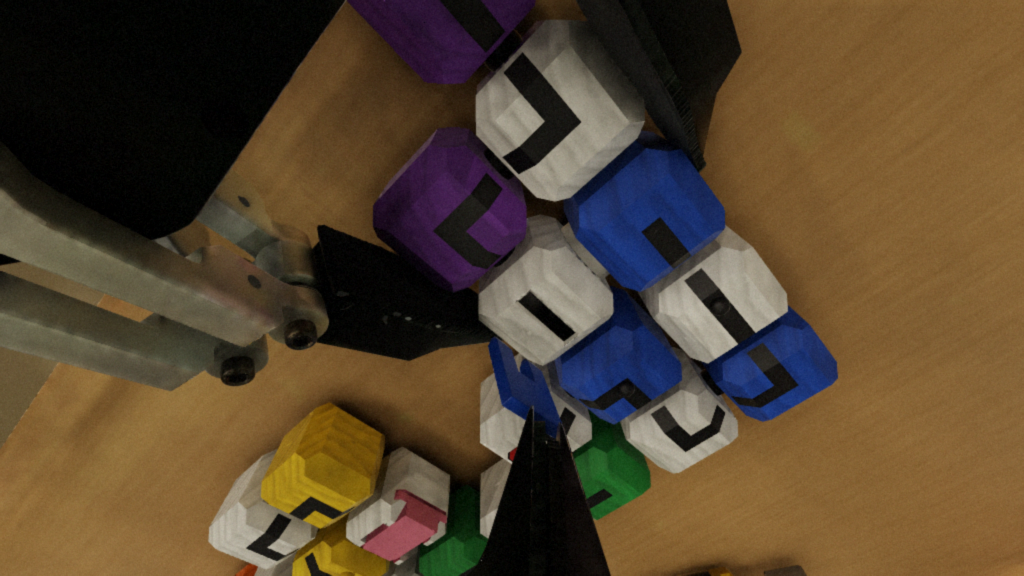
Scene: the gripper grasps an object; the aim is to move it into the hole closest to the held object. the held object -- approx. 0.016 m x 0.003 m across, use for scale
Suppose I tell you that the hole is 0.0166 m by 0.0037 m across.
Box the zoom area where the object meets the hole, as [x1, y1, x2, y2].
[410, 270, 620, 480]
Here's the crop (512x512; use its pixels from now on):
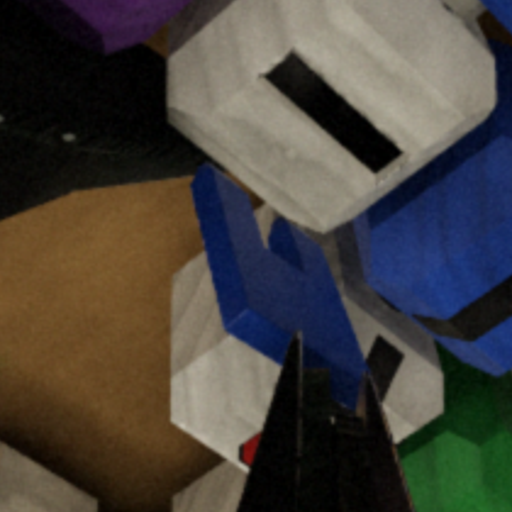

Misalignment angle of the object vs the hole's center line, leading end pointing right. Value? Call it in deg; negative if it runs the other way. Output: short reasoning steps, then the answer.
Leading end at [251, 200]
20 mm back along its center line: [297, 343]
If it were straight, that would be at [264, 350]
The difference has a component of 33.4 px right
At about 11.99 px/mm, that's 33.4 / 11.99 = 2.8 mm
Its rear end leans asin(2.8 / 20) = 8° that way, so its leading end points left
=> -8

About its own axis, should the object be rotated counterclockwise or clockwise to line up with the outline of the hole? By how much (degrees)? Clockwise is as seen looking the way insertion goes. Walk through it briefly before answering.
Across its leading end, its midline runs from [244, 207] to [259, 193]
Matched to the hole, that would run from [244, 207] to [259, 194]
So it's rolled about 1° counterclockwise
=> 1 deg clockwise

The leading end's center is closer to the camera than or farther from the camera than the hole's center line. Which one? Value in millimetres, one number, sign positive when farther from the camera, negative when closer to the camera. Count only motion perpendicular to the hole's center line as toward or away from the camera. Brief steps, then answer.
Leading end at [251, 200], hole at [335, 118]
Gap along the axis ≈ 3.6 mm
Pushed straight in, it lands at [250, 178]
Its miss has a component of 47.9 px farther from the camera
Scale that way ≈ 8.09 px/mm
Offset = 47.9 / 8.09 = 5.9 mm
=> 5.9

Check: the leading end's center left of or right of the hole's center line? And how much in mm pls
9.4 mm left

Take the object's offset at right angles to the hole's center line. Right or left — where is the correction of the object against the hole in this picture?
Right
